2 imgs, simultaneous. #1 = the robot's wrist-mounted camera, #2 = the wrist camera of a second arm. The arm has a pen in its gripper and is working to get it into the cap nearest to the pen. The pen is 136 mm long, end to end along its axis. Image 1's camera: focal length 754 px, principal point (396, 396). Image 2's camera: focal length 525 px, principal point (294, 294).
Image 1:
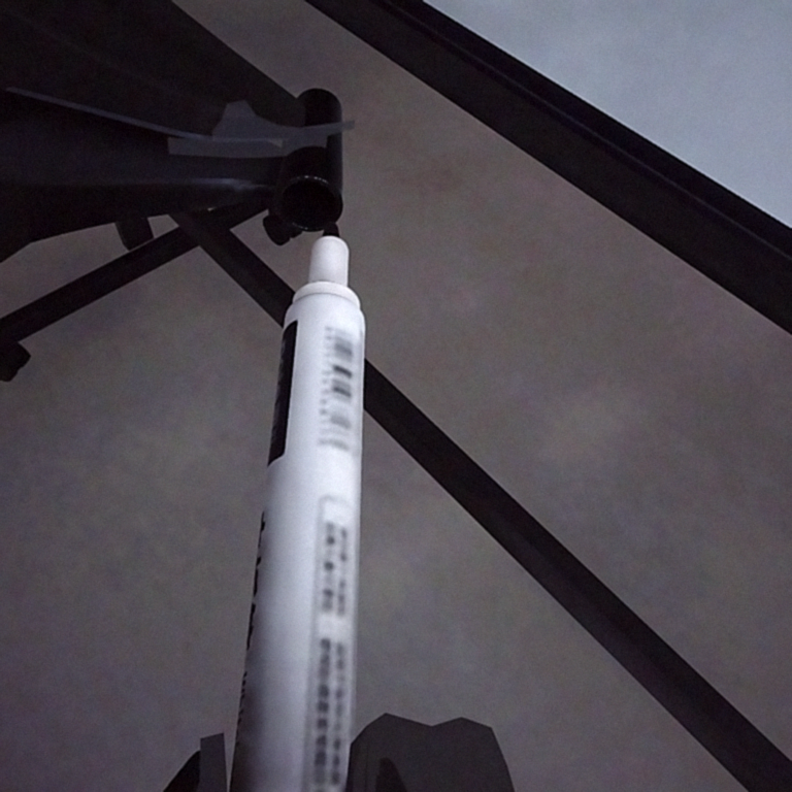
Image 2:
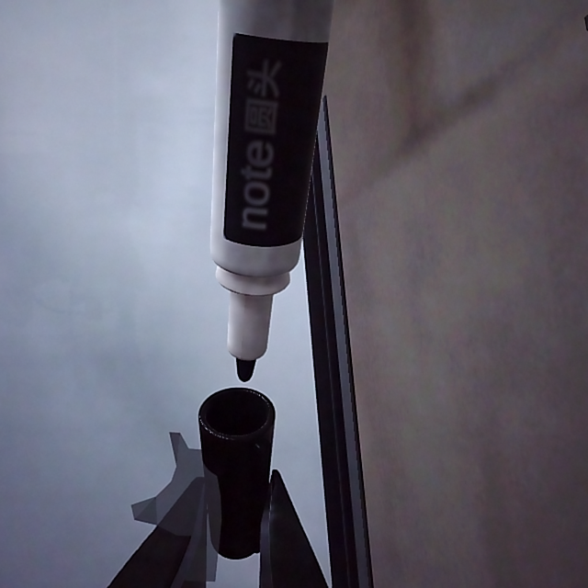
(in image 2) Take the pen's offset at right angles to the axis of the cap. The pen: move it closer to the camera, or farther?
Closer
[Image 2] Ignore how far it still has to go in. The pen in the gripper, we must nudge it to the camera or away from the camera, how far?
To the camera, 5 mm.
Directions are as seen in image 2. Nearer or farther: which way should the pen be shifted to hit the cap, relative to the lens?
Nearer
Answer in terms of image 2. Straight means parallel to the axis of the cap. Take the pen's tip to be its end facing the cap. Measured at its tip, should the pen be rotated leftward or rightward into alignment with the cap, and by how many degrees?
Rightward, 3°
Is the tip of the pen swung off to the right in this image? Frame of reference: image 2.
No.
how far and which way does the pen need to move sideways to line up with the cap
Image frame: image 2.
1 mm left
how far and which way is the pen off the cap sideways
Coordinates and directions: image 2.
1 mm right
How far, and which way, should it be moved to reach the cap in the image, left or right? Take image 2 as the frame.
1 mm left
